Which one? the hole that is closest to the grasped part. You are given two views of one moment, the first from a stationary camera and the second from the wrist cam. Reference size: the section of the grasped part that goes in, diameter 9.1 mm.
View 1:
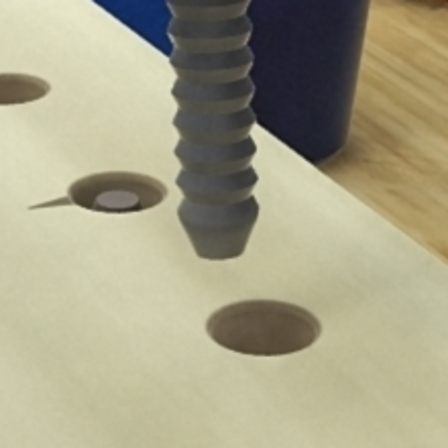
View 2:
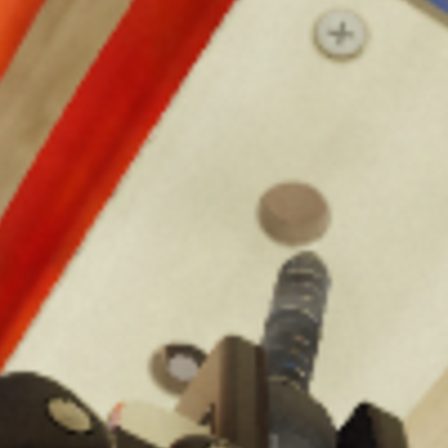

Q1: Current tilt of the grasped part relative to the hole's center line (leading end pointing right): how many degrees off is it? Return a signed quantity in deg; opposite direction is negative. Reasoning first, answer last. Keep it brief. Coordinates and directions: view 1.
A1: Leading end at (220, 251)
20 mm back along its center line: (212, 77)
If it were straight, that would be at (224, 83)
The difference has a component of 12.8 px left
At about 9.34 px/mm, that's 12.8 / 9.34 = 1.4 mm
Its tail end leans asin(1.4 / 20) = 4° that way, so its leading end points right
So: 4
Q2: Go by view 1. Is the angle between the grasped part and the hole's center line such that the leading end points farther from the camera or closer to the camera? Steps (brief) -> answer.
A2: If it were straight, the grasped part would be seen about 63° from end-on
It's seen about 70° from end-on
Its tail end leans 70 - 63 = 7° farther from the camera, so its leading end points closer to the camera
So: Closer
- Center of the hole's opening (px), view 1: (263, 326)
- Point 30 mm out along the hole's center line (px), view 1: (272, 80)
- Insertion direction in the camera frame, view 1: [-0.05, 0.92, 0.39]
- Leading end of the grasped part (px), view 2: (307, 263)
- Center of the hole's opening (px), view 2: (293, 215)
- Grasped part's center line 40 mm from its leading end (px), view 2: (271, 422)
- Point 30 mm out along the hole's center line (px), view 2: (277, 303)
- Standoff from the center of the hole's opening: 9.8 mm
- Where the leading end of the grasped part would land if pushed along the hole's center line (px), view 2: (311, 236)
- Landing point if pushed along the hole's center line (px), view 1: (218, 328)
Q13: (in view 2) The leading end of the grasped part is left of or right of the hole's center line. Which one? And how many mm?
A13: Right, 3.8 mm
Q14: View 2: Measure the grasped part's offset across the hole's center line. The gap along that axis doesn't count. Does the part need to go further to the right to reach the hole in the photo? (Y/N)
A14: N
